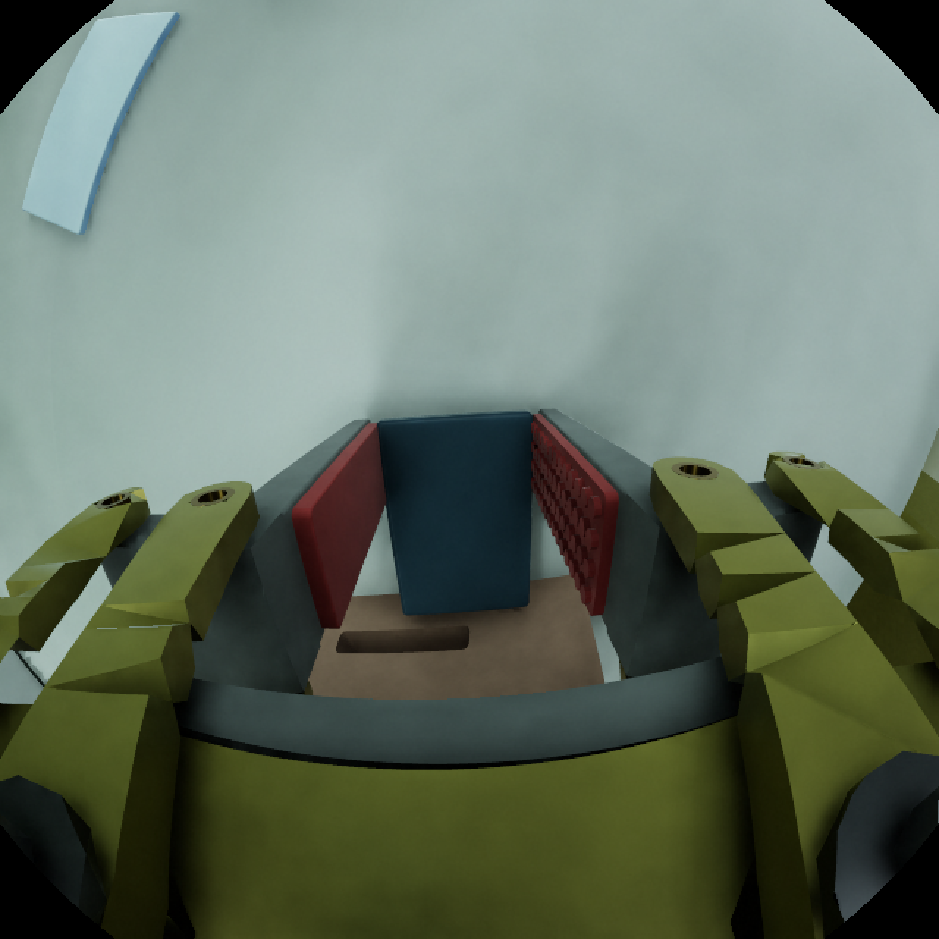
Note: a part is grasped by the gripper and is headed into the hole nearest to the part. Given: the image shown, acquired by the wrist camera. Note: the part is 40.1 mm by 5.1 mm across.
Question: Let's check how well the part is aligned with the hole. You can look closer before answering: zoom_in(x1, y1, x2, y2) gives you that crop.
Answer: zoom_in(260, 320, 690, 750)
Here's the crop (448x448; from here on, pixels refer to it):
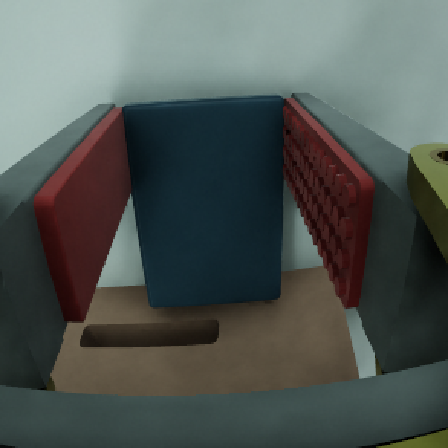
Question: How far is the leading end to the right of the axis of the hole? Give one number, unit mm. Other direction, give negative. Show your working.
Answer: Leading end at [215, 301], hole at [146, 334]
Gap along the axis ≈ 3.2 mm
Pushed straight in, it lands at [216, 308]
Its miss has a component of 75.4 px right
Scale that way ≈ 3.24 px/mm
Offset = 75.4 / 3.24 = 23.3 mm
=> +23.3
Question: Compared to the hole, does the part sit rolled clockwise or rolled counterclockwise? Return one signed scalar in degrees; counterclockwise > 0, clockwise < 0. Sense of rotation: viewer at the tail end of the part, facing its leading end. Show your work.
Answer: Across its leading end, its midline runs from [149, 305] to [279, 295]
Matched to the hole, that would run from [150, 300] to [280, 300]
So it's rolled about 7° counterclockwise
=> +7
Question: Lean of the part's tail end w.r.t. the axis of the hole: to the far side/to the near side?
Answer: far side
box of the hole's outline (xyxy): [77, 318, 219, 347]
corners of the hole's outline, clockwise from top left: [85, 324], [219, 318], [218, 343], [77, 347]
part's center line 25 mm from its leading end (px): [210, 232]
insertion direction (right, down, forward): [0.18, 0.88, 0.45]
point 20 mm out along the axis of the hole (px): [126, 290]
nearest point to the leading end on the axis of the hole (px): [143, 328]
